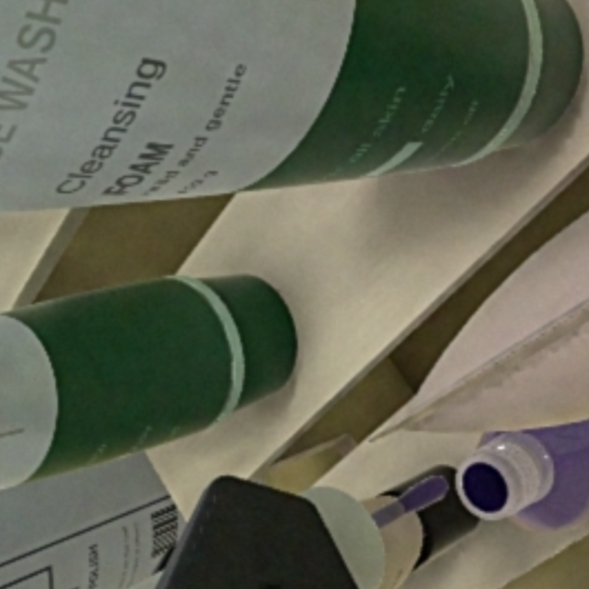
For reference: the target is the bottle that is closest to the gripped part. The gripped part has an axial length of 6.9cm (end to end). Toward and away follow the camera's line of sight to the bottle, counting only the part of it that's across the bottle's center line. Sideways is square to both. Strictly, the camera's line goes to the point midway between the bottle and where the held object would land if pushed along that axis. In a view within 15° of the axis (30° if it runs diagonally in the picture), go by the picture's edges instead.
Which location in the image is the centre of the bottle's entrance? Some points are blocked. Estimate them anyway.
x=484, y=487
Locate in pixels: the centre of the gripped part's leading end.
x=440, y=484
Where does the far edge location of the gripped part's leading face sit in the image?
x=432, y=489
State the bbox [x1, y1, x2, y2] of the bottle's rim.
[462, 463, 507, 512]
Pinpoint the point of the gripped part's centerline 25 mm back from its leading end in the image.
x=348, y=537
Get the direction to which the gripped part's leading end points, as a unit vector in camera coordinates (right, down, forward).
[0.65, -0.19, 0.73]
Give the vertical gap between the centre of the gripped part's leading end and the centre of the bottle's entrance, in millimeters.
13.8 mm
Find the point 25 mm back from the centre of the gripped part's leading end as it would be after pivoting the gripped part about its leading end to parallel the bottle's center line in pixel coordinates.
x=347, y=535
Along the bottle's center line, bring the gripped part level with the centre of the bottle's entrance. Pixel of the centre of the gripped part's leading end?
x=483, y=461
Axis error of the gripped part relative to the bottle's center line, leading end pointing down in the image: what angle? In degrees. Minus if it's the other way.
0
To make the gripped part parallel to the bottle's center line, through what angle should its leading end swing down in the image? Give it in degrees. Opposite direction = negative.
0
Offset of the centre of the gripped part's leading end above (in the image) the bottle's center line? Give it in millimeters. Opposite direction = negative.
+4.1
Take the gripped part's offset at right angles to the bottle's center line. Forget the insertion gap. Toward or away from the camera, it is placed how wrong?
Too much toward the camera
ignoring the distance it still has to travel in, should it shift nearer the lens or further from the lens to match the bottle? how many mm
further from the lens, 2.8 mm
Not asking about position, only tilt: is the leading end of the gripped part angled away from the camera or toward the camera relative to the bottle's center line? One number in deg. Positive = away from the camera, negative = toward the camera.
0
